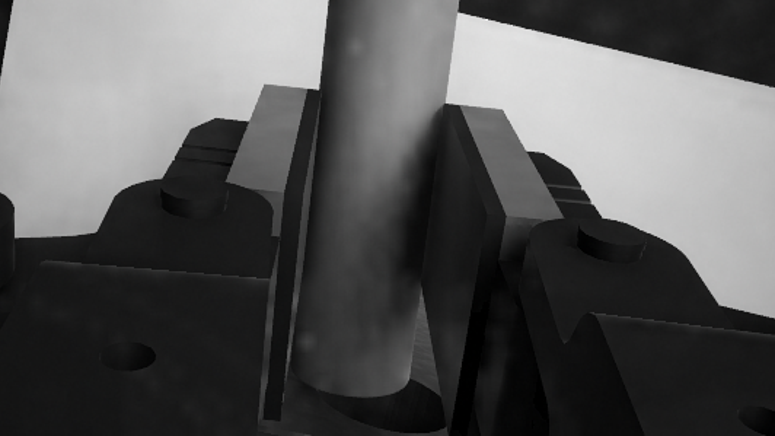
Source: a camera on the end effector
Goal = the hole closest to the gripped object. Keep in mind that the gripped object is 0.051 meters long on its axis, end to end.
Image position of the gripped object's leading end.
(349, 375)
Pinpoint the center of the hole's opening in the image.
(383, 397)
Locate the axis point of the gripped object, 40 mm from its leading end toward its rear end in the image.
(386, 57)
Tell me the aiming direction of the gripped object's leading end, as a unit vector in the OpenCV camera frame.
[-0.11, 0.97, 0.20]
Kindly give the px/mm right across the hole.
8.0
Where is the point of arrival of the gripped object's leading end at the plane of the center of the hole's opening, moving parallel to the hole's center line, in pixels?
(346, 387)
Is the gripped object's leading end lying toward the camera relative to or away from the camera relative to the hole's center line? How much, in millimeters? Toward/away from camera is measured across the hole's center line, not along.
away, 0.1 mm
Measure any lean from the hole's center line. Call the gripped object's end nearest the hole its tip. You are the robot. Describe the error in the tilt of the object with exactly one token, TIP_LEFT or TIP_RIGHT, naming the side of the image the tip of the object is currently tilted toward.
TIP_RIGHT
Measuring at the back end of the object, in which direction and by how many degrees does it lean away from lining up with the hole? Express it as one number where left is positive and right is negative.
+6.5°
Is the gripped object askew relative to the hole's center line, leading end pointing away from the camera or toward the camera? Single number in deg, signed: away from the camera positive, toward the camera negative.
+1.1
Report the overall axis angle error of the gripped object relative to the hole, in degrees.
6.6°
